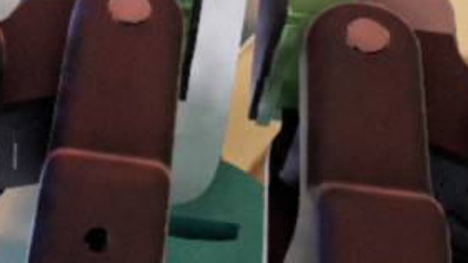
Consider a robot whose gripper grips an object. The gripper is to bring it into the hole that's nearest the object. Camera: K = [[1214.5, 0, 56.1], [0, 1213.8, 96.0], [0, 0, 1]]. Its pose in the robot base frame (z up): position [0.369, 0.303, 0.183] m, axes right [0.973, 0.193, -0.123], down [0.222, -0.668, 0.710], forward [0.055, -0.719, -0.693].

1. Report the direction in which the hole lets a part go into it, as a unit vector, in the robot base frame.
[0.13, -0.99, 0.00]

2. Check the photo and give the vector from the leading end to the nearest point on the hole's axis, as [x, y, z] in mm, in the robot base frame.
[4.4, 0.6, 4.6]

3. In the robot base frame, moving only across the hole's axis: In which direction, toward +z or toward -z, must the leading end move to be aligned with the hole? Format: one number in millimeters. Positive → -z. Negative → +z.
-5

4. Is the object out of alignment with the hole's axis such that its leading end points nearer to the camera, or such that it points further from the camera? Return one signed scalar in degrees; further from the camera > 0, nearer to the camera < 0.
5

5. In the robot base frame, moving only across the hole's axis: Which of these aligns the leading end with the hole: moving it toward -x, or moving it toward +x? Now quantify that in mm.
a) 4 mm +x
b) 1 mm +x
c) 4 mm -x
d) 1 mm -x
a

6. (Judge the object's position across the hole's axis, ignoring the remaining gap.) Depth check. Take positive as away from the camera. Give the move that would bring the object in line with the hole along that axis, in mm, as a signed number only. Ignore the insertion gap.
-4

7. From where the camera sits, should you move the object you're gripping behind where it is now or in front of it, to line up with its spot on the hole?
In front
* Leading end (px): (166, 202)
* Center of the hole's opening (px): (187, 228)
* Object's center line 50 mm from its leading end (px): (203, 20)
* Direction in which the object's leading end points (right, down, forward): [-0.05, 0.63, 0.77]
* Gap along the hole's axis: 1 mm
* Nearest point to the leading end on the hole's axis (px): (188, 224)
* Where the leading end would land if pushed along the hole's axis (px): (165, 205)
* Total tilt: 5°
